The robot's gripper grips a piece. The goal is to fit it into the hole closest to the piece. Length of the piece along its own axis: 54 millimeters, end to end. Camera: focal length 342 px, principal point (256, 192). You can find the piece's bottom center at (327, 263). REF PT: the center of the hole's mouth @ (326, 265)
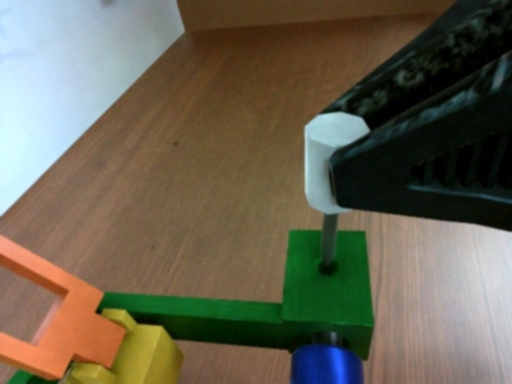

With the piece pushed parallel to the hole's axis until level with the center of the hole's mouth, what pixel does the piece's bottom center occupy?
(327, 265)
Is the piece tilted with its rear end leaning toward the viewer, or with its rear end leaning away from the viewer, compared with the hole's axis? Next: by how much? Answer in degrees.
1° away
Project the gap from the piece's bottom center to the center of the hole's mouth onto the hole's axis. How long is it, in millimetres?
1.2 mm
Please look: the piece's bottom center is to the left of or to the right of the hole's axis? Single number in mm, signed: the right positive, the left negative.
0.3
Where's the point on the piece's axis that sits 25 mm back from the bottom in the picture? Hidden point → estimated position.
(330, 213)
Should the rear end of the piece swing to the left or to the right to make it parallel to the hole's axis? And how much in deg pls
3° left
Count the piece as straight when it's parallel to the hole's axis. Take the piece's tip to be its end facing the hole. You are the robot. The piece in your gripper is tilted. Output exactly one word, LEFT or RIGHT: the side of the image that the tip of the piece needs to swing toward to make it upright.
RIGHT
